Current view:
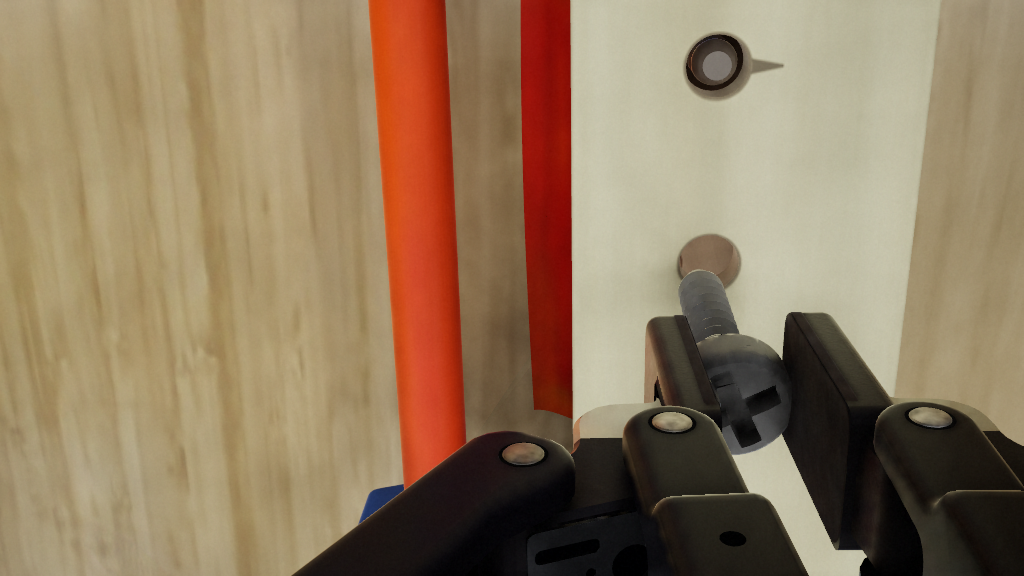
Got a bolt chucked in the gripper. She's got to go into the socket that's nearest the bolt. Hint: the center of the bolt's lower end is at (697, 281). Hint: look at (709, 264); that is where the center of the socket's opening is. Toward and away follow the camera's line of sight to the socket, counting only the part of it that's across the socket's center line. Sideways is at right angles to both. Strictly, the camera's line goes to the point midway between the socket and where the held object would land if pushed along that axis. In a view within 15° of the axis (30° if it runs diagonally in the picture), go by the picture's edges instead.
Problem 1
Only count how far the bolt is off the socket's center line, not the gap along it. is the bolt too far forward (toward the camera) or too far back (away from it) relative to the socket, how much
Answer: too far back, 2 mm

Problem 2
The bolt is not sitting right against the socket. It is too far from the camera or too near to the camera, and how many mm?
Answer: Too far from the camera, by 2 mm.

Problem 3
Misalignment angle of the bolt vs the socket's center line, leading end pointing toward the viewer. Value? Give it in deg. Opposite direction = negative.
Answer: 4

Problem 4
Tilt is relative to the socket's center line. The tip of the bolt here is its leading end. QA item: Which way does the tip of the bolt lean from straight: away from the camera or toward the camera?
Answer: The tip leans 4° toward the camera.
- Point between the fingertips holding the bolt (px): (730, 366)
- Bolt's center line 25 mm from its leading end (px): (714, 338)
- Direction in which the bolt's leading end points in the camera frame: [0.04, -0.42, 0.91]
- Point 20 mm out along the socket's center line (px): (721, 299)
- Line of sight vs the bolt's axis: 26°
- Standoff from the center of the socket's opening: 2 mm
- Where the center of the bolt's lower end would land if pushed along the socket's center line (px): (696, 278)
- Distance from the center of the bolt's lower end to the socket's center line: 4 mm
